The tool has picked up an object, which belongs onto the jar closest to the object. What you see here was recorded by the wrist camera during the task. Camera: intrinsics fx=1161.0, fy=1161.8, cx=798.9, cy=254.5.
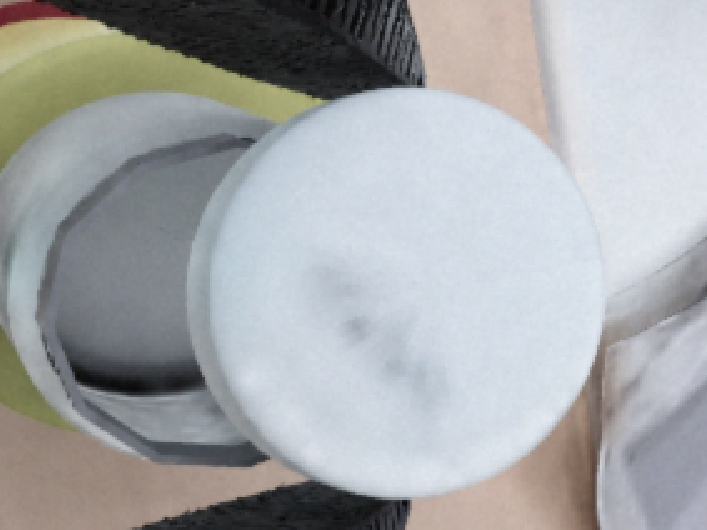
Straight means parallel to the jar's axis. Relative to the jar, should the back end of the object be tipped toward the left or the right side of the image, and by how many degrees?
Toward the left side, 3 degrees
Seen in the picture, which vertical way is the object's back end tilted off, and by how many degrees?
Up, 12°
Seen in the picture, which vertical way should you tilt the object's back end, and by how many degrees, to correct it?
Down, 12°
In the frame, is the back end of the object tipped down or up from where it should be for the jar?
up
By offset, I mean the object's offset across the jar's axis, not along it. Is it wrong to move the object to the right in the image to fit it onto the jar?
Yes
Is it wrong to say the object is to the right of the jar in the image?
No
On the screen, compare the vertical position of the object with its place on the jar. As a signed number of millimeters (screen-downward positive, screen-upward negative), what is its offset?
-4.5 mm
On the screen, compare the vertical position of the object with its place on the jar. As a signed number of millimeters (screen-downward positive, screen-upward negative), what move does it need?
+4.5 mm
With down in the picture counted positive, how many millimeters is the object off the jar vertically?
-4.5 mm
